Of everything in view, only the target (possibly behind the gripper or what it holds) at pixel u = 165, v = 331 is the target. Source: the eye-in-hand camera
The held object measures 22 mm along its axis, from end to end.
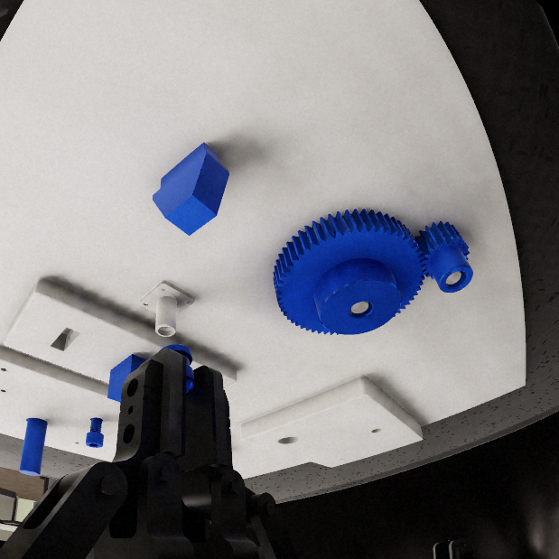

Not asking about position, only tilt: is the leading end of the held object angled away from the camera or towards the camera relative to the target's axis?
away
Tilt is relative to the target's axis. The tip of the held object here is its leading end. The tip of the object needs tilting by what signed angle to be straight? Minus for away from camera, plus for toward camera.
+7.3°
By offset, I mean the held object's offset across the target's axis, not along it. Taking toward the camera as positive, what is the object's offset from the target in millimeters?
-1.6 mm
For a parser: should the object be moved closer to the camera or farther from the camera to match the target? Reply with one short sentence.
It should be moved closer to the camera.
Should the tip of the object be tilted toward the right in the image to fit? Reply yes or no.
yes
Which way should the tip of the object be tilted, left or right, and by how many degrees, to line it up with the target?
Right, 5.8 degrees
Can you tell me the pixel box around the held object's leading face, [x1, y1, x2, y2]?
[156, 343, 191, 365]
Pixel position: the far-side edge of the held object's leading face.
(174, 365)
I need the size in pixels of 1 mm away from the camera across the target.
1.5
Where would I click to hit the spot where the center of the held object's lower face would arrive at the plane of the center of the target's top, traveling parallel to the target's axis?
(174, 333)
